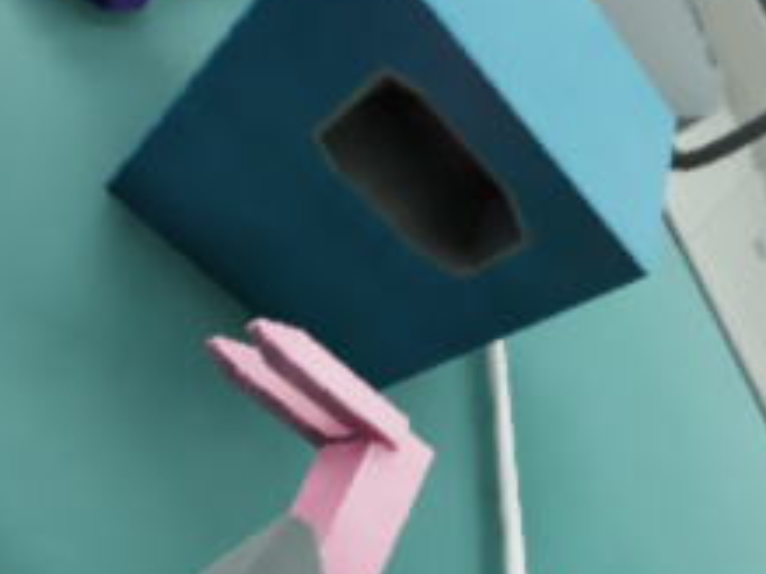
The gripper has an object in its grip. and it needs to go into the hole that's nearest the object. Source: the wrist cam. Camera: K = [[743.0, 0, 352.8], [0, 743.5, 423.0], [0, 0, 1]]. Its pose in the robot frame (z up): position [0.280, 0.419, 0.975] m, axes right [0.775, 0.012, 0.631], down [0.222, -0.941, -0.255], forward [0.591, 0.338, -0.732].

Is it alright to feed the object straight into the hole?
Not yet. Tilt the object's back end 3 deg right and 11 deg towards the camera, pivoting on its leading end. Shift the object 2.1 mm towards the camera. Then guide it straight in.
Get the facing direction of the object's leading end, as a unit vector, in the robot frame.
[0.36, 0.91, 0.20]
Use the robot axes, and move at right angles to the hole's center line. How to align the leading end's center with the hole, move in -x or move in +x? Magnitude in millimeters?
0.5 mm -x
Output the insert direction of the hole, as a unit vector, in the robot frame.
[0.40, 0.92, 0.00]
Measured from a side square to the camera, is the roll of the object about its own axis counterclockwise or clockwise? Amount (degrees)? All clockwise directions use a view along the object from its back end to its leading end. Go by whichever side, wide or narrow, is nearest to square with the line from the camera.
26 deg clockwise
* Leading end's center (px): (328, 391)
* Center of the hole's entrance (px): (425, 186)
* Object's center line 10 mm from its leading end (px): (286, 471)
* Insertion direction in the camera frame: [0.32, -0.77, 0.55]
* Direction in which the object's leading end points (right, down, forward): [0.42, -0.83, 0.38]
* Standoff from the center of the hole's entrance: 34.1 mm
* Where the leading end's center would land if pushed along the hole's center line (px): (416, 197)
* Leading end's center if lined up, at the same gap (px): (337, 382)
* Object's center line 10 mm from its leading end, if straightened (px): (294, 467)
